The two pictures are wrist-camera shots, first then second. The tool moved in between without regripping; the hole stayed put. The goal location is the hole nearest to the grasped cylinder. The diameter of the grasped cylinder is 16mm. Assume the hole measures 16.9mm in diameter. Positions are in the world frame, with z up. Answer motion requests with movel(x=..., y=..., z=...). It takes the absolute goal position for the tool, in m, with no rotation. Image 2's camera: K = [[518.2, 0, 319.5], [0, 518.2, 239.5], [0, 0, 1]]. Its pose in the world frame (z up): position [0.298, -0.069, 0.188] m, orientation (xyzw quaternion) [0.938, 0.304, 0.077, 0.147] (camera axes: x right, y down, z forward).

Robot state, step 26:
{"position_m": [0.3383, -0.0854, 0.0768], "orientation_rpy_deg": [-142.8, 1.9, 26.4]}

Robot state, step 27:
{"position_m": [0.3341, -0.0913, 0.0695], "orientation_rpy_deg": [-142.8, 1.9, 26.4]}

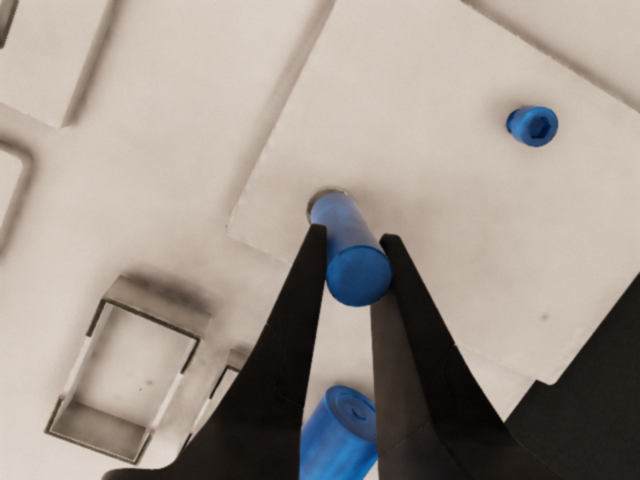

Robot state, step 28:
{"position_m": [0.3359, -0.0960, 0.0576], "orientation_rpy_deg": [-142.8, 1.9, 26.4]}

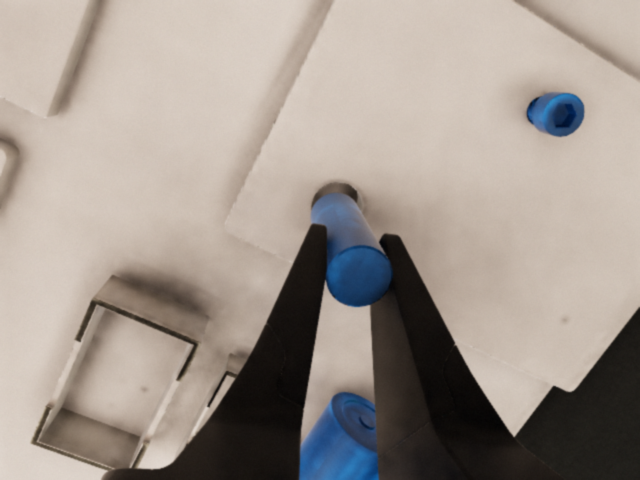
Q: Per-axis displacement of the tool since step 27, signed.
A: [0.0018, -0.0047, -0.0119]

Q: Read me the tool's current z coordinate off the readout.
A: 0.0576
